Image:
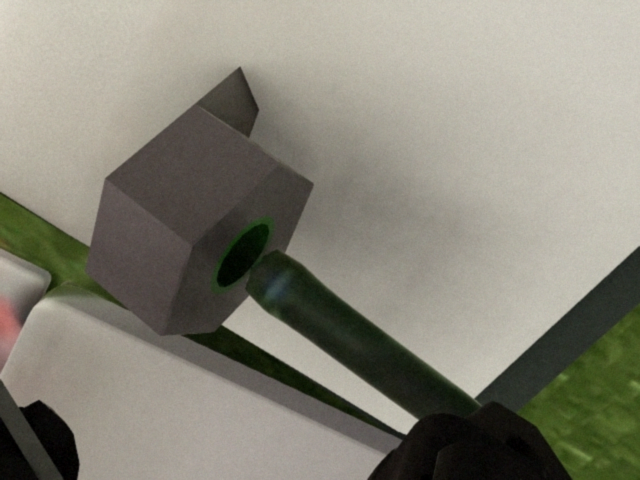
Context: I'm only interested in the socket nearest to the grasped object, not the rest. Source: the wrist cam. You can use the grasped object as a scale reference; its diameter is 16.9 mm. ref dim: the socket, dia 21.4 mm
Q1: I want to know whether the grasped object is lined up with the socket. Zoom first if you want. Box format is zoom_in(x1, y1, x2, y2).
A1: zoom_in(150, 120, 440, 410)
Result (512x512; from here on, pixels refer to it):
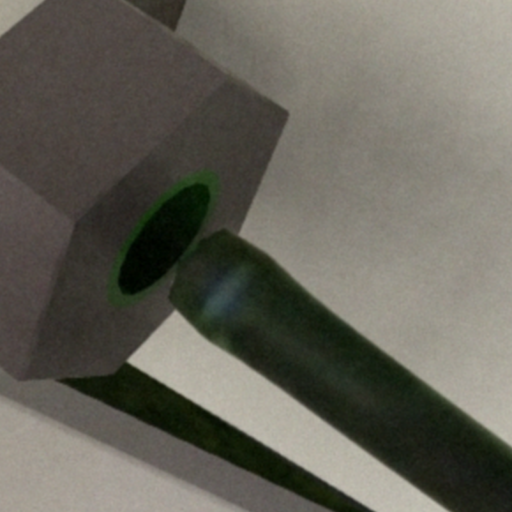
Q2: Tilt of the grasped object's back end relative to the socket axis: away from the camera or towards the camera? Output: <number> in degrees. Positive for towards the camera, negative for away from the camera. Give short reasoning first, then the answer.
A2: If it were straight, the grasped object would be seen about 71° from end-on
It's seen about 71° from end-on
Its back end leans 71 - 71 = 0°
=> 0
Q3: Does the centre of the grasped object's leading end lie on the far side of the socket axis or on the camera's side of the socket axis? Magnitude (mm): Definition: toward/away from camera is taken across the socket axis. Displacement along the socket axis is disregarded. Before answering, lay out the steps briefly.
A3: Leading end at (190, 260), socket at (165, 239)
Gap along the axis ≈ 2.8 mm
Pushed straight in, it lands at (177, 251)
Its miss has a component of 17.0 px away from the camera
Scale that way ≈ 2.16 px/mm
Offset = 17.0 / 2.16 = 7.9 mm
=> 7.9 mm to the far side
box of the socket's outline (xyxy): [118, 183, 209, 294]
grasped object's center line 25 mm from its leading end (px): (309, 351)
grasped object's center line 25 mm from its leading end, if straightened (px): (308, 351)
